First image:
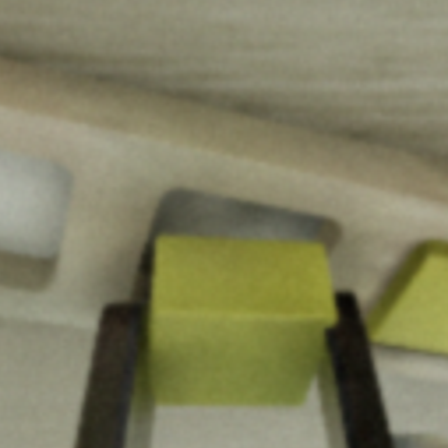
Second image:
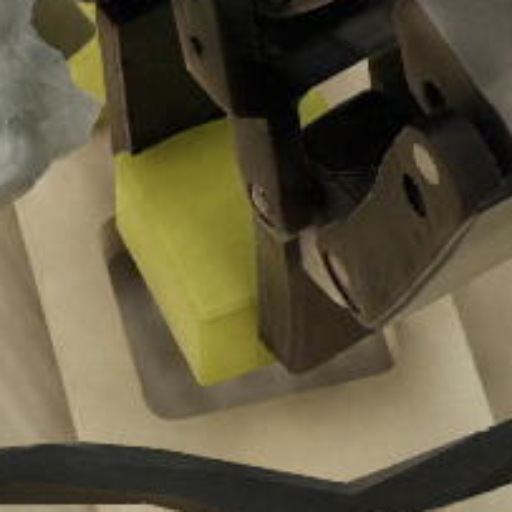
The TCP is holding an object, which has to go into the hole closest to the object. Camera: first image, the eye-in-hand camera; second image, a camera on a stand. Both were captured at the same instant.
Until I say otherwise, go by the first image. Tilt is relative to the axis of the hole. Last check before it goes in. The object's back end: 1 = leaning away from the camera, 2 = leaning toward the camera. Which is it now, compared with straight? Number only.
1
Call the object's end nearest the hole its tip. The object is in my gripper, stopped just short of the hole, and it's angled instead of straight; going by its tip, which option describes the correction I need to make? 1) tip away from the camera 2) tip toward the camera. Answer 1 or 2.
1
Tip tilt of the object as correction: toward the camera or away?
As correction, the tip should be tilted 3° away from the camera.
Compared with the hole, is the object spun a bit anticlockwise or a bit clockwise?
anticlockwise
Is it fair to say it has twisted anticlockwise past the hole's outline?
Yes
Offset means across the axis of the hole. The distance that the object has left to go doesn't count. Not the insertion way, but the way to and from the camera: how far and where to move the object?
1.9 mm closer to the camera
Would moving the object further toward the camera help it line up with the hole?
Yes
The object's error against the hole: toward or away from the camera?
Away
